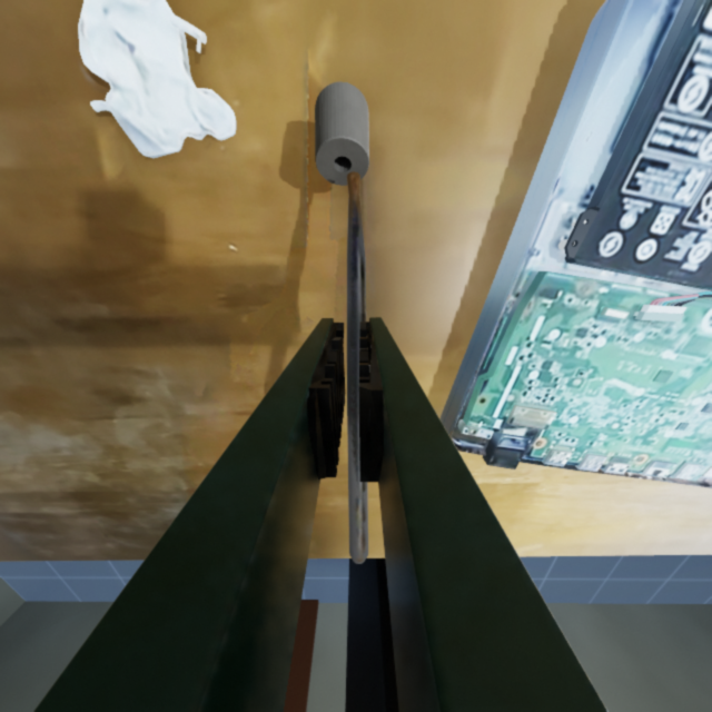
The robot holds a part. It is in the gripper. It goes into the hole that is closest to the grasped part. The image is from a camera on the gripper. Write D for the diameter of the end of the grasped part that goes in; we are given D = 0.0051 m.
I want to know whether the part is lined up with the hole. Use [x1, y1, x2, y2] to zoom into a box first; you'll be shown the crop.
[260, 120, 400, 260]
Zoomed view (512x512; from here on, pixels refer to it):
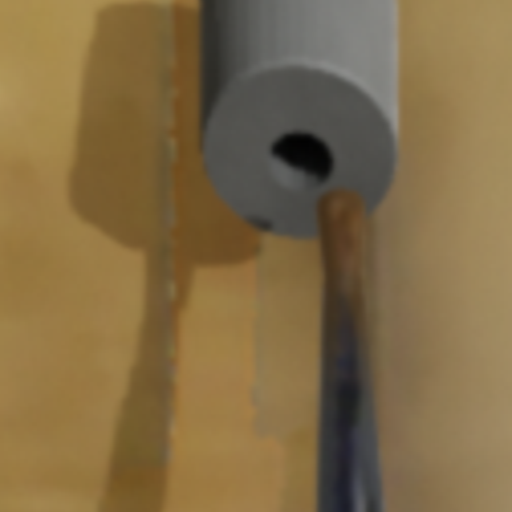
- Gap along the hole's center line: 7 mm
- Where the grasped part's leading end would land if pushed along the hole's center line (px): [339, 141]
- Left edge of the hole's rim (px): [267, 162]
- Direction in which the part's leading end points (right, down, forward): [-0.01, -1.00, 0.01]
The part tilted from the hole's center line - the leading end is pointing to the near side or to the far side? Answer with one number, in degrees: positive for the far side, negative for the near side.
-1
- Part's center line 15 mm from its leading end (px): [342, 354]
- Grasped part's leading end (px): [340, 209]
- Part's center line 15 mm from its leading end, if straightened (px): [342, 352]
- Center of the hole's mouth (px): [300, 162]
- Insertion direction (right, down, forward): [-0.01, -1.00, 0.03]
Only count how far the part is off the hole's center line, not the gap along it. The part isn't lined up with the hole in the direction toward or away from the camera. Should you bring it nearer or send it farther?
Farther
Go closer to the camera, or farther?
Farther.
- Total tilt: 1°
